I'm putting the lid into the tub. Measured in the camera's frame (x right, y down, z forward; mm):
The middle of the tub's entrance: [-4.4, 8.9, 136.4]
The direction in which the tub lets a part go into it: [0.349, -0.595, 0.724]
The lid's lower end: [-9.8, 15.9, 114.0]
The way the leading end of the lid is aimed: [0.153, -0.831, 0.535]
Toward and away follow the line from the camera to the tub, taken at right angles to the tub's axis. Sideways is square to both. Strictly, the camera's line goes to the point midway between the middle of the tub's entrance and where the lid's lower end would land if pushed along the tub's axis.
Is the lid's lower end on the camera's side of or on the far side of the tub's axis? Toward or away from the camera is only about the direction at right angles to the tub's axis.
Camera's side
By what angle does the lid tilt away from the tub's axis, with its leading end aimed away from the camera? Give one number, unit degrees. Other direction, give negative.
-12
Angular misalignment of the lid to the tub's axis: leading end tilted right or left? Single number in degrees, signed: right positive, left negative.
-17
